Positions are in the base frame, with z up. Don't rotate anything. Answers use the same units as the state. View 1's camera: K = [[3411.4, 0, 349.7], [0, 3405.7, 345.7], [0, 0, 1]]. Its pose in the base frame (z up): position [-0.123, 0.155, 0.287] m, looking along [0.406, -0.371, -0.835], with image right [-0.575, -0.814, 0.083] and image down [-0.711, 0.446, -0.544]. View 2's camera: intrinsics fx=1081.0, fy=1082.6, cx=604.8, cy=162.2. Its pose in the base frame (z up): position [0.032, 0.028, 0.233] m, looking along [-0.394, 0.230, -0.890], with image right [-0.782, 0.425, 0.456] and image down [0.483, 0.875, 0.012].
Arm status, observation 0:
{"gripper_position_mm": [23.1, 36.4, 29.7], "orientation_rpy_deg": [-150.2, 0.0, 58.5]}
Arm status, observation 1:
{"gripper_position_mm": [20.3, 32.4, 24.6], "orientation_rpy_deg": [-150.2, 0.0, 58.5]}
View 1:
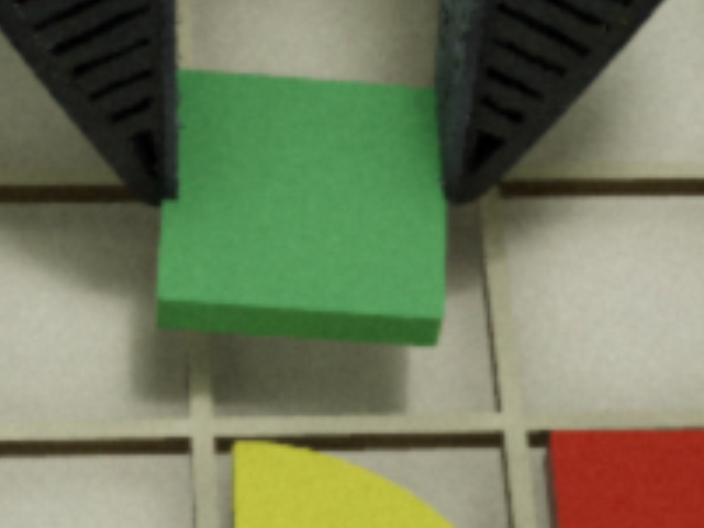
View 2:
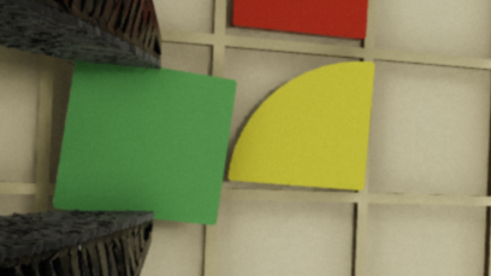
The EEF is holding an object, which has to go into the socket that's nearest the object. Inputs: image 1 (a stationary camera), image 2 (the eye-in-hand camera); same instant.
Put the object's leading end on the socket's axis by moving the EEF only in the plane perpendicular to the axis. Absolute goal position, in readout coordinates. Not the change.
[18.4, 26.8, 24.6]

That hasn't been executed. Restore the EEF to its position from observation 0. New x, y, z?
[23.1, 36.4, 29.7]

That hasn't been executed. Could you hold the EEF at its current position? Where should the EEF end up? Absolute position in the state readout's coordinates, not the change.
[20.3, 32.4, 24.6]
